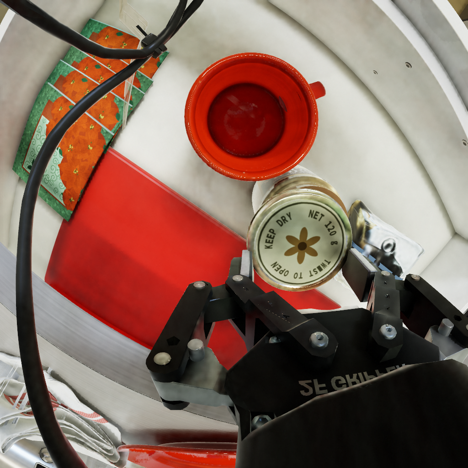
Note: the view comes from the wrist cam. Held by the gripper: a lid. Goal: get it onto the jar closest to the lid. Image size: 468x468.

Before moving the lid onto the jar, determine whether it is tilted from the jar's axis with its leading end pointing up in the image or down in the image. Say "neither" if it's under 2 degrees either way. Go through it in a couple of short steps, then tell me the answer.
Leading end at [299, 241]
10 mm back along its center line: [302, 247]
If it were straight, that would be at [303, 248]
The difference has a component of 1.2 px up in the image
At about 1.37 px/mm, that's 1.2 / 1.37 = 0.9 mm
Its rear end leans asin(0.9 / 10) = 5° that way, so its leading end points down in the image
Answer: down
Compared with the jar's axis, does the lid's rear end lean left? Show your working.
Leading end at [299, 241]
10 mm back along its center line: [302, 247]
If it were straight, that would be at [303, 248]
The difference has a component of 0.9 px left
At about 1.46 px/mm, that's 0.9 / 1.46 = 0.6 mm
Its rear end leans asin(0.6 / 10) = 3° that way, so its leading end points right
Answer: yes
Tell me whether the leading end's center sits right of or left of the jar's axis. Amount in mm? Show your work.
Leading end at [299, 241], jar at [308, 229]
Gap along the axis ≈ 16.6 mm
Pushed straight on, it lands at [294, 231]
Its miss has a component of 13.6 px left
Scale that way ≈ 1.26 px/mm
Offset = 13.6 / 1.26 = 10.8 mm
Answer: left, 10.8 mm
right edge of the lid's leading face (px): [348, 242]
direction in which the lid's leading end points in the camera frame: [0.06, -0.35, 0.94]
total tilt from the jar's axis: 6 degrees
